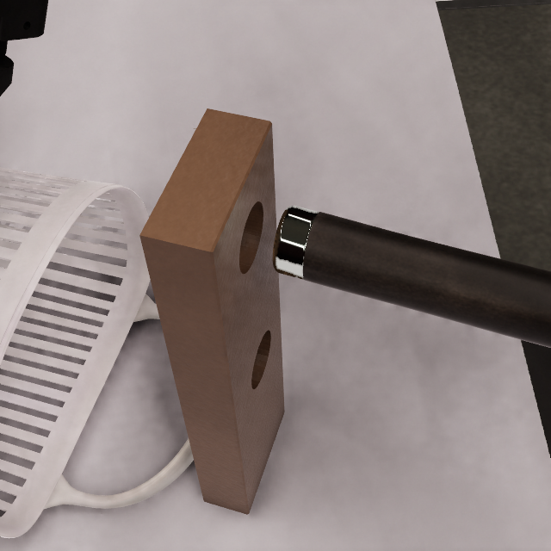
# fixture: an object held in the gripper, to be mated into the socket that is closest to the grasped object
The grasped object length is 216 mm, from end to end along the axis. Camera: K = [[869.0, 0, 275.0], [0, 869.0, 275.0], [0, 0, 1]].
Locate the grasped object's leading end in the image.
x=280, y=237
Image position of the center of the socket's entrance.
x=251, y=237
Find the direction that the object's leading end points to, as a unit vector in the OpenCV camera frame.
[-0.95, -0.24, 0.20]
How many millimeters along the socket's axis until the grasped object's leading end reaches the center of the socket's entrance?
8.0 mm
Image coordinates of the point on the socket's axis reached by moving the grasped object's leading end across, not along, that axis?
x=279, y=244
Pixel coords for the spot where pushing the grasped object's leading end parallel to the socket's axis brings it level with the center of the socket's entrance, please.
x=252, y=231
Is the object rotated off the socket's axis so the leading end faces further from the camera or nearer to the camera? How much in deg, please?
0 degrees
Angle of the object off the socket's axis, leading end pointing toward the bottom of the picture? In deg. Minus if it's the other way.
-1
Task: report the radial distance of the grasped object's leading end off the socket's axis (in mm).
1.8 mm
